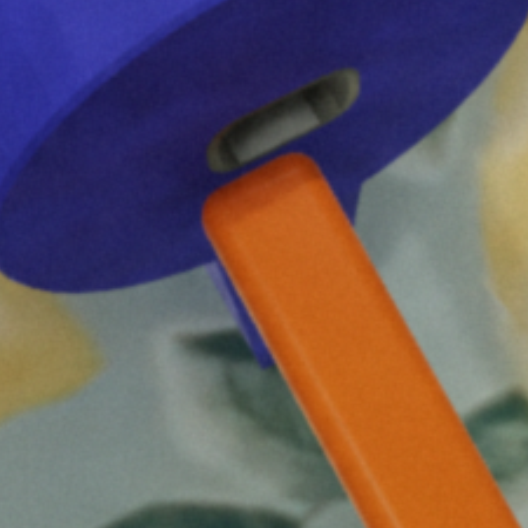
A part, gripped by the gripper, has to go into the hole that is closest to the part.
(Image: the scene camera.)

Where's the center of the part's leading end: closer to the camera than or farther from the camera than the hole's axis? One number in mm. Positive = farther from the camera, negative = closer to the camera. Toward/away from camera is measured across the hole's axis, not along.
-0.8

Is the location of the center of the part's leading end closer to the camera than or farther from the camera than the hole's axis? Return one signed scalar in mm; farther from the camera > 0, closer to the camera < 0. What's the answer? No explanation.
-0.8

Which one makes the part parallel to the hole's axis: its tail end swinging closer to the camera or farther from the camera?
closer
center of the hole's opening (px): (284, 120)
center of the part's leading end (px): (248, 175)
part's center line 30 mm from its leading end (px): (418, 481)
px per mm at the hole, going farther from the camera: 4.2
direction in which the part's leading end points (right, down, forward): [-0.51, -0.84, 0.18]
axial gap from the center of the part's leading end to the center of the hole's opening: 3.0 mm
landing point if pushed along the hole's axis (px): (232, 147)
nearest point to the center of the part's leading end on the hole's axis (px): (301, 147)
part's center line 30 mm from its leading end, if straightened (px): (423, 473)
